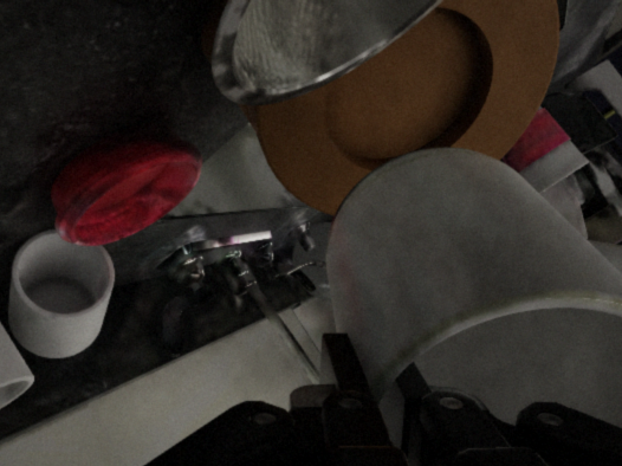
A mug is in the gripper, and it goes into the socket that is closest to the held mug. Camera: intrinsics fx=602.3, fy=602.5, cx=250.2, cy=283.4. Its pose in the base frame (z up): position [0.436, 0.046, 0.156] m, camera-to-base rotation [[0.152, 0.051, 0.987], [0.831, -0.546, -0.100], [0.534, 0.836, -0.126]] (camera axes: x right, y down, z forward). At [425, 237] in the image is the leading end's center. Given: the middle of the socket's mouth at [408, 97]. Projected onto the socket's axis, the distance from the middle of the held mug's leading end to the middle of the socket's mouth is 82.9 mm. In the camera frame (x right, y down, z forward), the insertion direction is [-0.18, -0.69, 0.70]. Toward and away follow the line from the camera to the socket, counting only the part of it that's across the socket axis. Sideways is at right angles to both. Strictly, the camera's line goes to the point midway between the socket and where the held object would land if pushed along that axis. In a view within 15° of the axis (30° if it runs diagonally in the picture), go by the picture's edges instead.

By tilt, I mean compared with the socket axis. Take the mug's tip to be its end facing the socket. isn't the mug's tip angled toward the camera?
no
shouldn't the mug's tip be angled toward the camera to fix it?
yes
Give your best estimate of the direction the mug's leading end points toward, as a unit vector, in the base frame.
[0.77, 0.23, -0.60]
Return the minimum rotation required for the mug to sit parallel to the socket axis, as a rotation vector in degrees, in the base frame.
[-5, 12, -1]
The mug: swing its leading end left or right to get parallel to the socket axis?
Left
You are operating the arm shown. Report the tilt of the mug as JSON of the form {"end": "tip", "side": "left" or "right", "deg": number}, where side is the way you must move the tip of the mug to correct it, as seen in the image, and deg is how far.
{"end": "tip", "side": "left", "deg": 2.3}
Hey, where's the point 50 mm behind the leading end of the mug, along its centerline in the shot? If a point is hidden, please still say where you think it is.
[467, 324]
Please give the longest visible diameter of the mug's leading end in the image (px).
205 px
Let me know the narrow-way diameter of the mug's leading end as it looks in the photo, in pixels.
161 px
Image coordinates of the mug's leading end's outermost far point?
[470, 299]
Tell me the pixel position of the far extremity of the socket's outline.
[443, 152]
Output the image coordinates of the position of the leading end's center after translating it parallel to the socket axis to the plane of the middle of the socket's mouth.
[357, 125]
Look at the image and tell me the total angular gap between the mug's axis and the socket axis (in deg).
12.9°
